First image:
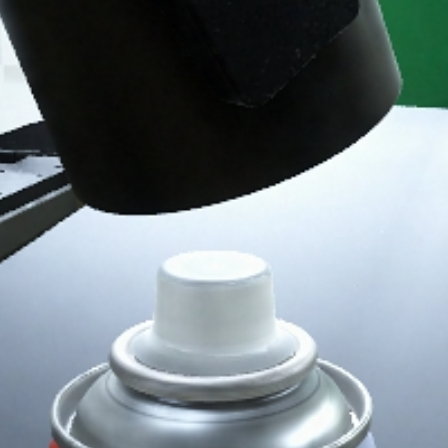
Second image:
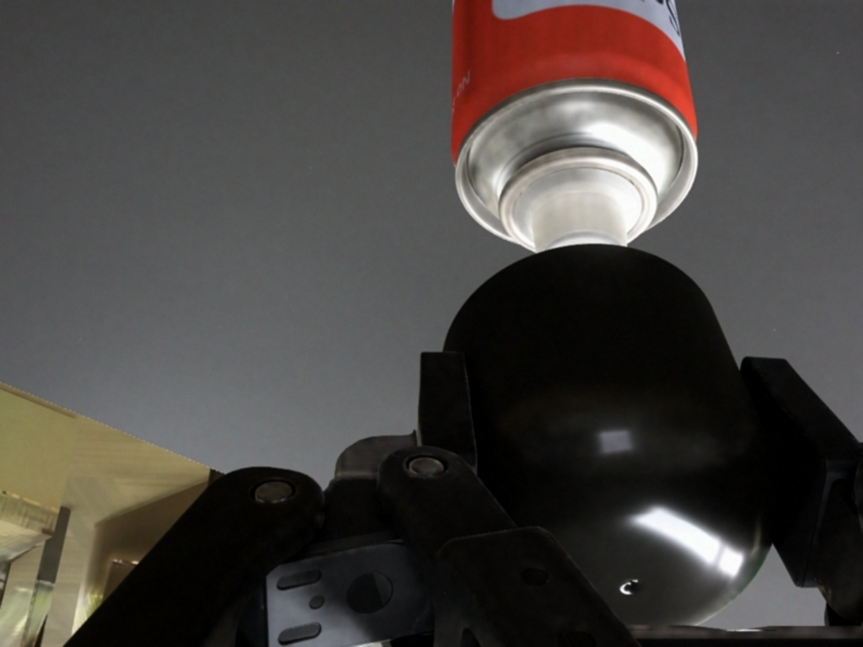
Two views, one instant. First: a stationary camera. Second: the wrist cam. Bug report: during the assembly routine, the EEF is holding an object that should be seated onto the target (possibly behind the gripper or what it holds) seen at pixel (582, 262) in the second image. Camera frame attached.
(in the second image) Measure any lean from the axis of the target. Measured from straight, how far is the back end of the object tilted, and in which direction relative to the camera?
21°, toward the camera
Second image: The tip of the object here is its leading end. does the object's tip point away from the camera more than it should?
yes
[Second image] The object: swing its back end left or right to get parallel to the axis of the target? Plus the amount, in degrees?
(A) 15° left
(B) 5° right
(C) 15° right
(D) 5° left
D
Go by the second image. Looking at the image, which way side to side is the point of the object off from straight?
Left
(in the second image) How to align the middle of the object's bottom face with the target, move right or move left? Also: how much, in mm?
1.9 mm right
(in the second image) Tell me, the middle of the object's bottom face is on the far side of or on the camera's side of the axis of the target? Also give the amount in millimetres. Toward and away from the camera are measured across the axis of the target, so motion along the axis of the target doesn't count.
2.6 mm to the far side
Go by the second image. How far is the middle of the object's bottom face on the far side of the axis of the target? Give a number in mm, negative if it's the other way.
2.6
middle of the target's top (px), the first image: [215, 264]
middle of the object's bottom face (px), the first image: [237, 127]
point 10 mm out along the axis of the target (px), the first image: [215, 202]
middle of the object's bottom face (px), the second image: [580, 363]
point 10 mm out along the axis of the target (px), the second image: [585, 303]
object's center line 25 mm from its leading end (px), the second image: [600, 453]
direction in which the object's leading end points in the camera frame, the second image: [-0.01, -0.57, 0.82]
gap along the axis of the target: 21.7 mm
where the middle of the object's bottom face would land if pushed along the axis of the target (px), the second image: [572, 270]
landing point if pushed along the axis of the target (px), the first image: [235, 264]
